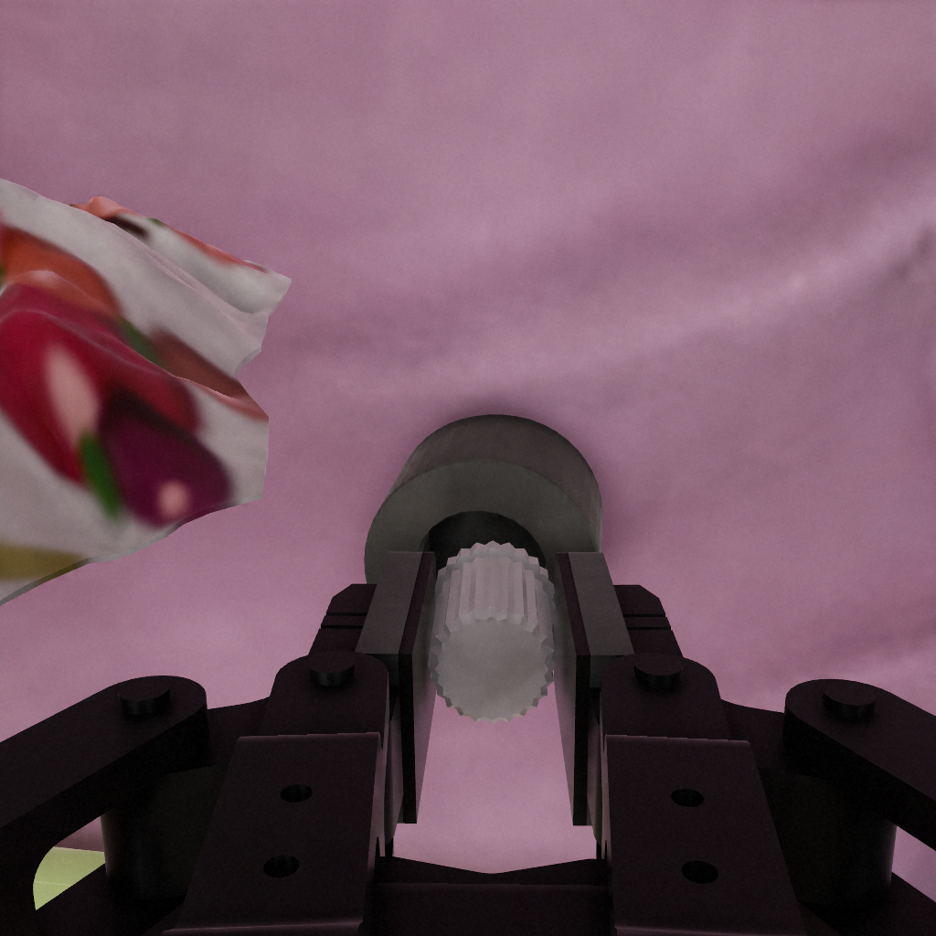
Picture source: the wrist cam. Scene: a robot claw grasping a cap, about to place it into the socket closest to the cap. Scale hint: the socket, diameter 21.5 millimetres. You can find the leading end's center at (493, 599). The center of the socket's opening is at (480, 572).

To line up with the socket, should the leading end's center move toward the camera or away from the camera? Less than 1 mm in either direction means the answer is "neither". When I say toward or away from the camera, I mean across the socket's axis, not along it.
Away

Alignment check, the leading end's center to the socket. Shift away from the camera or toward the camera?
Away

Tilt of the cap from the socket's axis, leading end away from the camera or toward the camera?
Away

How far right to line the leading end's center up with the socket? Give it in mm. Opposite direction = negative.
-3

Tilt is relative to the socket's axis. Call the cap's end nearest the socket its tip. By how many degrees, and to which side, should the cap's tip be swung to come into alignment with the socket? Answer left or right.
5 degrees, right

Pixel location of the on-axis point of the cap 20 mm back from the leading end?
(491, 658)

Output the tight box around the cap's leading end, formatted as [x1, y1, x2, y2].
[430, 540, 555, 657]

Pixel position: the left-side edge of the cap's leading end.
(432, 585)

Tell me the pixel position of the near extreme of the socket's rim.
(496, 512)

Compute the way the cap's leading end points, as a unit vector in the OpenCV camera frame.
[0.03, -0.26, 0.96]

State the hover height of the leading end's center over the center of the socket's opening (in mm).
13 mm

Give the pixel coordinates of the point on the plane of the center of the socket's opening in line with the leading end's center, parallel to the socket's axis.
(502, 562)

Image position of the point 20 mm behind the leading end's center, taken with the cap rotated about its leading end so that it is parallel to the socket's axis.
(476, 667)
